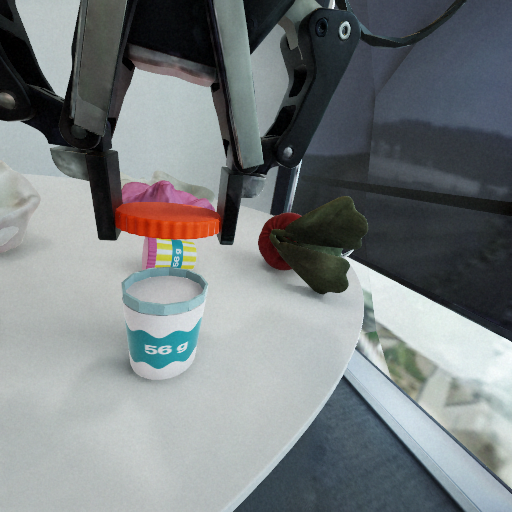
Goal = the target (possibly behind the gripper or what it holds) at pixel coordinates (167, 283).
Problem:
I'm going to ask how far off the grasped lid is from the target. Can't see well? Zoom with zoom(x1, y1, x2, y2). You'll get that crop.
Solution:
zoom(80, 140, 260, 320)
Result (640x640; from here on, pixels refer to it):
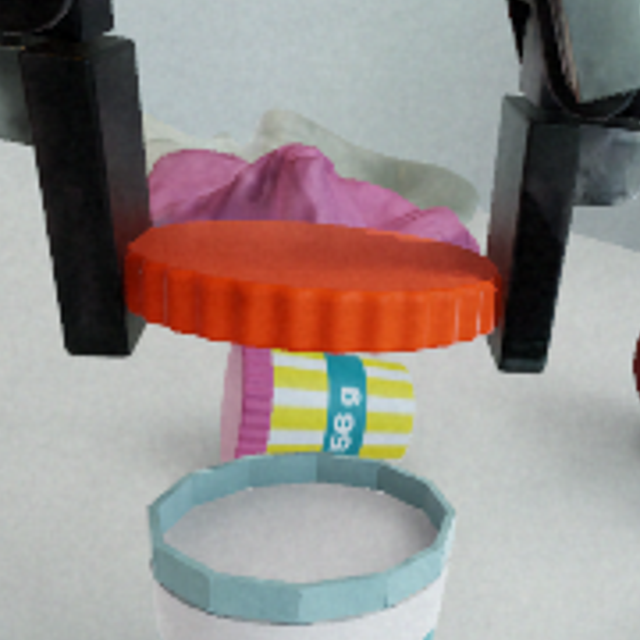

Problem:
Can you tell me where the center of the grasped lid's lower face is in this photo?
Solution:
(325, 304)

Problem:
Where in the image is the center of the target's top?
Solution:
(310, 508)

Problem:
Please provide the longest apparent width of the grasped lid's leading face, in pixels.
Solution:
383

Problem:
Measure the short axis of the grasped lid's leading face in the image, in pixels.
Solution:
88

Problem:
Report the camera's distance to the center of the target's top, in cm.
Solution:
14.4 cm

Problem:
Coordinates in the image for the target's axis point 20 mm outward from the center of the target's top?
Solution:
(315, 390)

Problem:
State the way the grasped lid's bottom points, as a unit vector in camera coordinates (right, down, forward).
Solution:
[-0.13, 0.94, 0.33]

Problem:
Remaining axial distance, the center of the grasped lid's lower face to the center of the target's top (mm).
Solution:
33.4 mm

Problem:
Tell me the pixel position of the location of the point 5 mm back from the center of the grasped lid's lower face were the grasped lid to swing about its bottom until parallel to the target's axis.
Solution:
(326, 270)

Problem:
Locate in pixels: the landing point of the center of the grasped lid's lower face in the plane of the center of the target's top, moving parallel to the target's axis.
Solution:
(316, 507)

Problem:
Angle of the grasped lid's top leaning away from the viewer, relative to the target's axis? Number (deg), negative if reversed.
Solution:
1

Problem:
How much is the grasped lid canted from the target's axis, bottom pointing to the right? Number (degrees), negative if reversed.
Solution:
1
